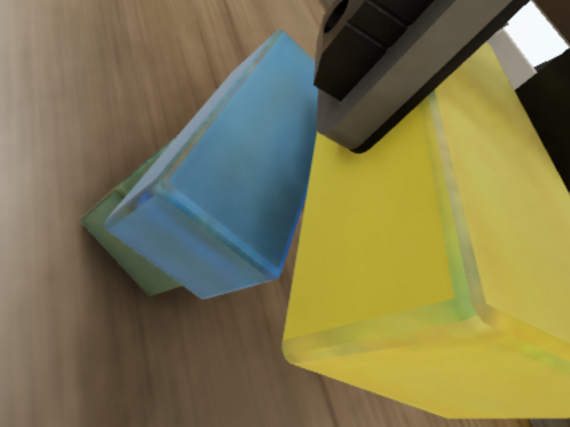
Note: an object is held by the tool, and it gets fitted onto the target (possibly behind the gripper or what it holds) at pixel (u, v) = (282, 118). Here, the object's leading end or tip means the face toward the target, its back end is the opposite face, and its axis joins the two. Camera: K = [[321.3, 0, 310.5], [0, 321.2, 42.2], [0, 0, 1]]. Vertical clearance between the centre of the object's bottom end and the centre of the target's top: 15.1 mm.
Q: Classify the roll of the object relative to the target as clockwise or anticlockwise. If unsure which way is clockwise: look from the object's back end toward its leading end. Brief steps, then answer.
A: Across its leading end, its midline runs from (369, 81) to (370, 394)
Matched to the target, that would run from (382, 90) to (342, 380)
So it's rolled about 9° anticlockwise
Answer: Anticlockwise
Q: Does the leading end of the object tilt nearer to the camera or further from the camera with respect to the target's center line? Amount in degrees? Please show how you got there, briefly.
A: Leading end at (369, 179)
20 mm back along its center line: (444, 134)
If it were straight, that would be at (456, 143)
The difference has a component of 3.6 px nearer to the camera
At about 2.15 px/mm, that's 3.6 / 2.15 = 1.7 mm
Its back end leans asin(1.7 / 20) = 5° that way, so its leading end points further from the camera
Answer: Further, 5°
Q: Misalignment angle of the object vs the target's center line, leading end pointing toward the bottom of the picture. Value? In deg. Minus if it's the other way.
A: +7
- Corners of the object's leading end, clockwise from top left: (328, 54), (408, 106), (451, 422), (276, 359)
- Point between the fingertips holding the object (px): (433, 131)
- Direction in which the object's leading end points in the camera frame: [-0.55, 0.63, 0.54]
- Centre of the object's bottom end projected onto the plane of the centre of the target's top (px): (320, 200)
